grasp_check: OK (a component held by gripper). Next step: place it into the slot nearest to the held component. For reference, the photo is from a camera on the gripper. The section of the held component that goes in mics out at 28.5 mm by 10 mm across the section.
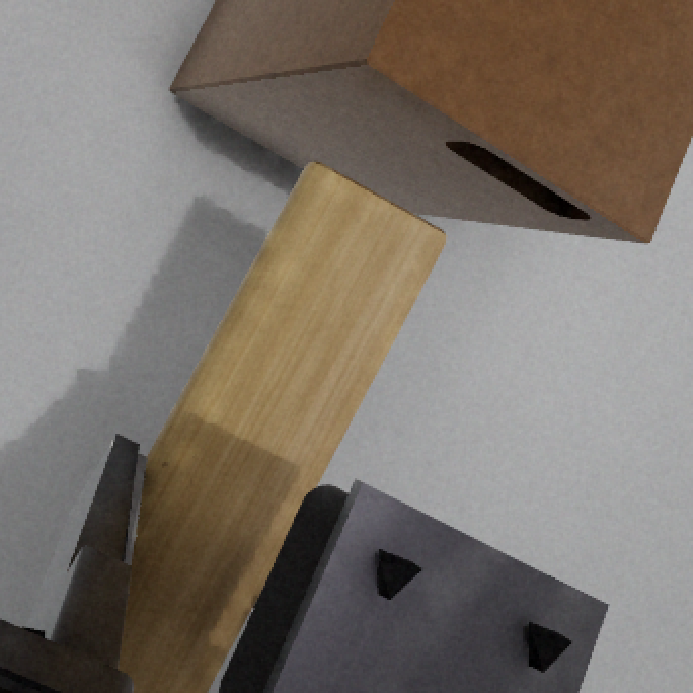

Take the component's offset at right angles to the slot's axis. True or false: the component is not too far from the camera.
True

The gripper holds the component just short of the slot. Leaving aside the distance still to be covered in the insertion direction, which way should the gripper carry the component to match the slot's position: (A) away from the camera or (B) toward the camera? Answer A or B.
A

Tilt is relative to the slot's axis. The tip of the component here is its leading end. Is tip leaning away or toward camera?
toward

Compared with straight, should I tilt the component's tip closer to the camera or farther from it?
Farther from the camera.

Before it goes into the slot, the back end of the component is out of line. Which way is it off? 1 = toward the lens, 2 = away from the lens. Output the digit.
2

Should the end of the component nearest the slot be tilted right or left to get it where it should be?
left

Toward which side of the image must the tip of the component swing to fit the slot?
Left

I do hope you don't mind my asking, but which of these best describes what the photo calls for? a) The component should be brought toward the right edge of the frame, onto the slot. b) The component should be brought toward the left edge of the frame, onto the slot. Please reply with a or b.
a

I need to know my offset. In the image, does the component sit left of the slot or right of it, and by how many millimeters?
Left of it, 21.2 mm

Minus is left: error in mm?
-21.2 mm
